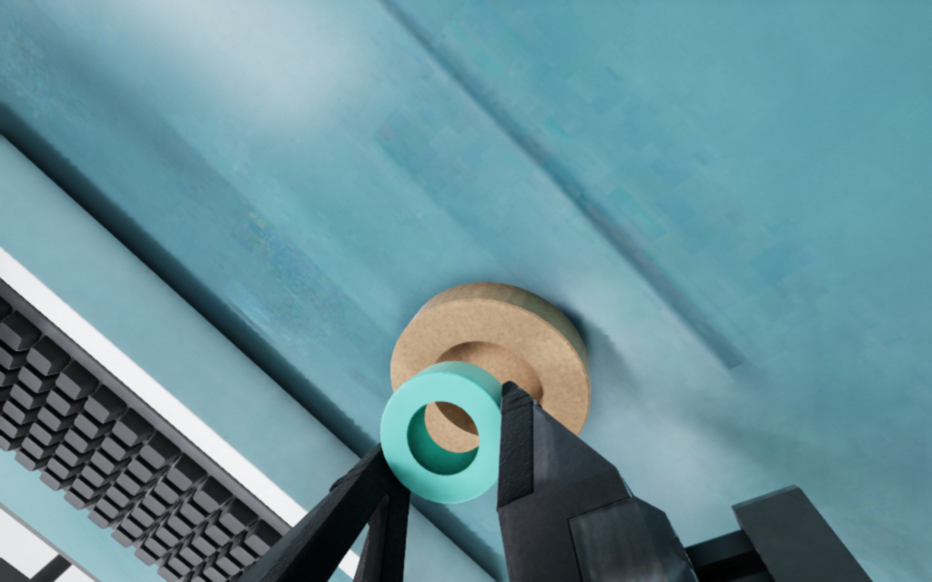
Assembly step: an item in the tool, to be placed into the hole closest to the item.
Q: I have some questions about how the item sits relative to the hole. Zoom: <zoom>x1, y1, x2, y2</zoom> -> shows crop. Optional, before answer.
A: <zoom>340, 230, 580, 470</zoom>
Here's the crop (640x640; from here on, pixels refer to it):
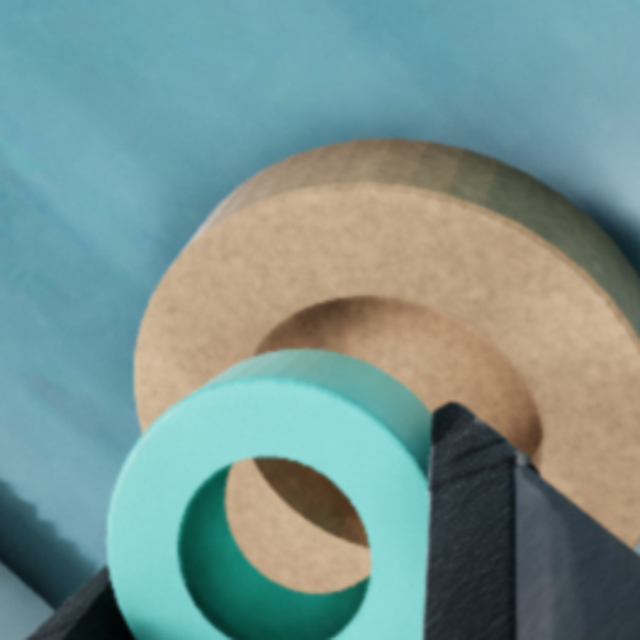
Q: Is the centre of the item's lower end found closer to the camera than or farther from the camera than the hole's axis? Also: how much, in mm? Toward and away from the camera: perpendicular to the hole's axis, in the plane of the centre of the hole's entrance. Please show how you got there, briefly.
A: Leading end at [310, 505], hole at [386, 431]
Gap along the axis ≈ 21.4 mm
Pushed straight in, it lands at [347, 413]
Its miss has a component of 1.7 px closer to the camera
Scale that way ≈ 5.33 px/mm
Offset = 1.7 / 5.33 = 0.3 mm
Answer: 0.3 mm closer
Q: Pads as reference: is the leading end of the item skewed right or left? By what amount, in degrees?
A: 0 degrees
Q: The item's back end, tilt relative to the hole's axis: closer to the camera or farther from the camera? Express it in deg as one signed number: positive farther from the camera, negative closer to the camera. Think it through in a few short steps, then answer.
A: If it were straight, the item would be seen about 42° from end-on
It's seen about 22° from end-on
Its back end leans 42 - 22 = 20° closer to the camera, so its leading end points farther from the camera
Answer: -20
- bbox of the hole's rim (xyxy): [239, 295, 543, 553]
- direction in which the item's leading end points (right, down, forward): [0.22, -0.04, 0.98]
